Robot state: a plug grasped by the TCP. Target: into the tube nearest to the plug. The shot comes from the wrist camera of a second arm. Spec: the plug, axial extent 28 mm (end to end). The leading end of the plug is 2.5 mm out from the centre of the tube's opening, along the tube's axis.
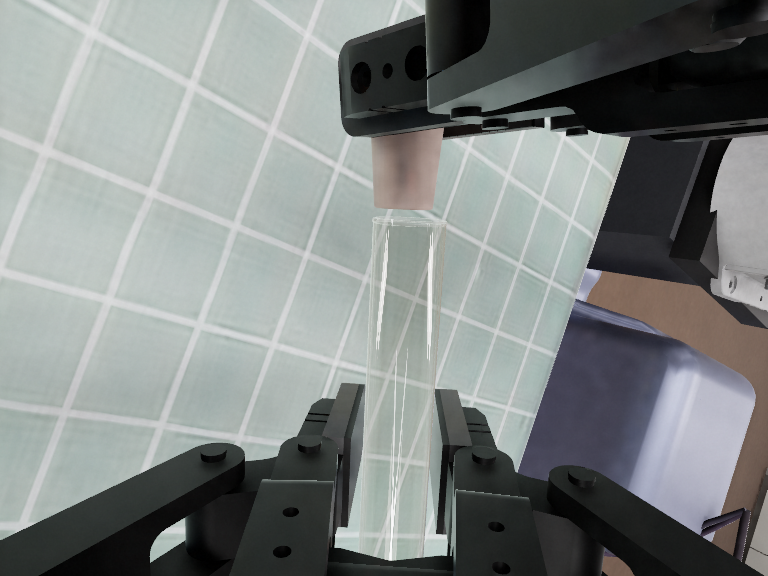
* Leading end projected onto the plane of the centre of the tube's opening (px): (402, 218)
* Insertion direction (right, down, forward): [-0.05, 0.98, 0.18]
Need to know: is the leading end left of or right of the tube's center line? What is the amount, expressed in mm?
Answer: Left, 1.8 mm
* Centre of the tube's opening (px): (409, 219)
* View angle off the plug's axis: 89°
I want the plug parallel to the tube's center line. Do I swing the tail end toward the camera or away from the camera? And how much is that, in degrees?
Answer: Toward, 1°
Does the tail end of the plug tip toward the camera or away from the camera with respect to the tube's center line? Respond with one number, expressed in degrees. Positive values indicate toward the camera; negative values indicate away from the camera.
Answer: -1
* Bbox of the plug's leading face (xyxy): [373, 207, 433, 210]
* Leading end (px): (403, 209)
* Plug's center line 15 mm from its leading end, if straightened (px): (406, 150)
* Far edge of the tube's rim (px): (409, 217)
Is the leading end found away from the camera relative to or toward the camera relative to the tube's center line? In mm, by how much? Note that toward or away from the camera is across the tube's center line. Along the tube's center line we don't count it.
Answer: Can't tell exactly from this view: probably between 15.0 mm toward and 6.0 mm away. A closer look or another angle would help.
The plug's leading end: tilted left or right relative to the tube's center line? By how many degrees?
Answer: 0°
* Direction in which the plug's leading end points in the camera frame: [-0.04, 0.99, 0.17]
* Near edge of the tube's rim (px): (409, 221)
